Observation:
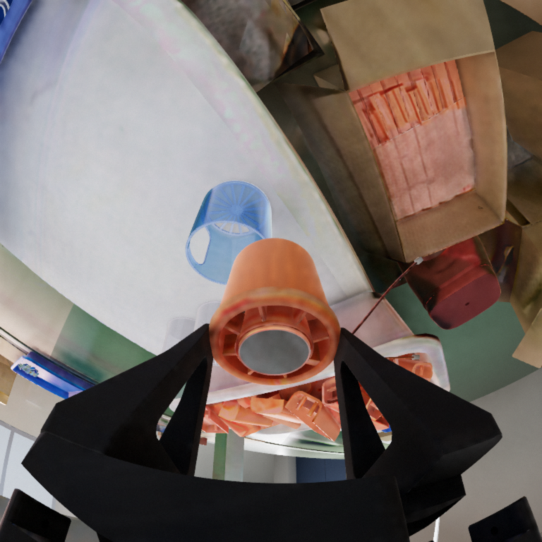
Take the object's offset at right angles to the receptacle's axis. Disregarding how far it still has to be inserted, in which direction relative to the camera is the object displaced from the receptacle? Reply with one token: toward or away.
toward

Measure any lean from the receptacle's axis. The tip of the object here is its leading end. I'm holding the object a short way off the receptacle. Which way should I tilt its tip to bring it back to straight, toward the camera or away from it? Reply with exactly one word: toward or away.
toward

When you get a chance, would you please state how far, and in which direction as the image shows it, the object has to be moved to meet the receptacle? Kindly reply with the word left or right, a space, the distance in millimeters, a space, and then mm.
left 29 mm

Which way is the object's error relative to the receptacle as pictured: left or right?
Right

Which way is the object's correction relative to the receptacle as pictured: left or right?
Left

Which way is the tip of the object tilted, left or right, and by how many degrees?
Right, 2 degrees

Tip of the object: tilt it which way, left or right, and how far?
2° to the left

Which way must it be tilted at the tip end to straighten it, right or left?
left
